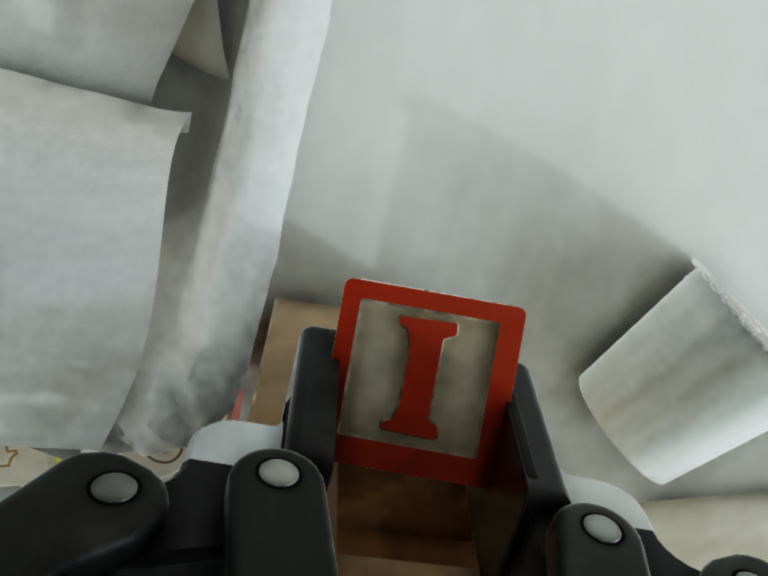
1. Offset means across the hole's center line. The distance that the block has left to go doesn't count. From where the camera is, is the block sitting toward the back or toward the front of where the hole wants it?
back
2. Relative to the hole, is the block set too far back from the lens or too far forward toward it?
Too far back from the lens, 4 mm.
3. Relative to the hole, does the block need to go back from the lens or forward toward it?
Forward toward the lens, 4 mm.
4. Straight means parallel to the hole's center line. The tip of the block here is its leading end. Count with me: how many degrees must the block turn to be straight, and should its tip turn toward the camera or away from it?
18 degrees, away from the camera.
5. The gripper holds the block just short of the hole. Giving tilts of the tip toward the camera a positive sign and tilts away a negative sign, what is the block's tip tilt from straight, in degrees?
+18°
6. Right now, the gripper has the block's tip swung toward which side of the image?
Right
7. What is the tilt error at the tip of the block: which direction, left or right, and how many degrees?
Right, 2°
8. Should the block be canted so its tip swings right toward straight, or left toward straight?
Left
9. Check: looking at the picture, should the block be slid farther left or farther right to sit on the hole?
Farther right
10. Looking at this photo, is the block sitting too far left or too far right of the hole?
It's sitting too far left.
